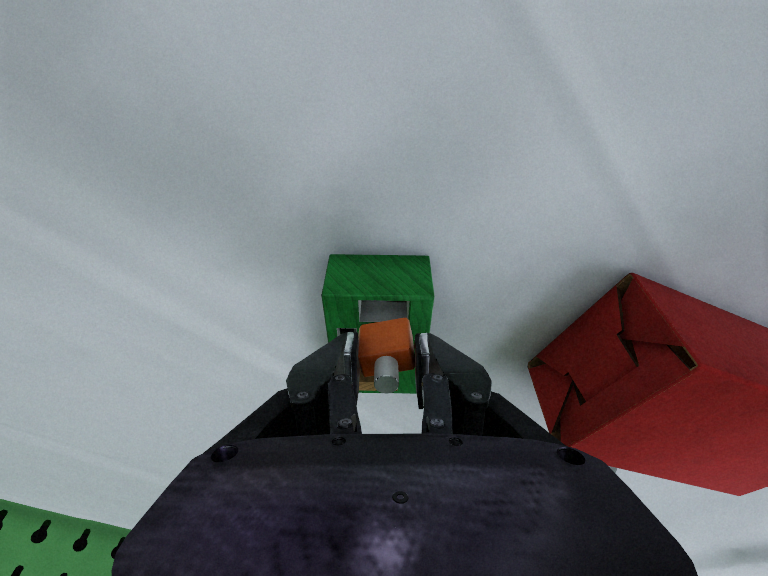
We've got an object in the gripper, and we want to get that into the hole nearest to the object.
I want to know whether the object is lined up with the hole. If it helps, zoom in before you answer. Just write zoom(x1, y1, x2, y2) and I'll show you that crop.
zoom(310, 220, 510, 420)
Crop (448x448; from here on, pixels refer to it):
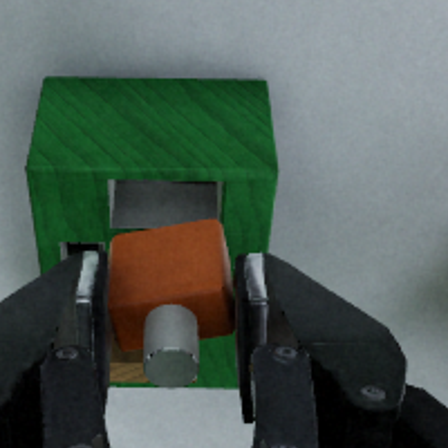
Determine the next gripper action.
Tilt the object's tail end 12° farther from the camera, pivoting on its leading end. Twist it 12° clockwise, as seen from its tail end. Shift the object 1.3 mm left and 4.0 mm farther from the camera. Then slide it straight in.
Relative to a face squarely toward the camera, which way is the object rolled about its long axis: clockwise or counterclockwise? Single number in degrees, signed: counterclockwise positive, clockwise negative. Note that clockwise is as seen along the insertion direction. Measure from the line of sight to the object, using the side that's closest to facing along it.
11
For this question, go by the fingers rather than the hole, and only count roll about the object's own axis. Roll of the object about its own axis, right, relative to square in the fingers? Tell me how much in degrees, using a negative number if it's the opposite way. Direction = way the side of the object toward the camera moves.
-12
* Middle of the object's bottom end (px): [170, 247]
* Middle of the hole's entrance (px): [165, 207]
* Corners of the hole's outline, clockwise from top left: [106, 181], [224, 182], [220, 232], [109, 231]
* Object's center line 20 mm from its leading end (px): [170, 309]
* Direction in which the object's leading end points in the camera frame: [0.00, -0.50, 0.87]
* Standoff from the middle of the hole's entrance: 15.9 mm
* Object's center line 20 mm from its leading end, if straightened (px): [169, 324]
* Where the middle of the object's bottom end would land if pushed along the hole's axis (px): [171, 195]
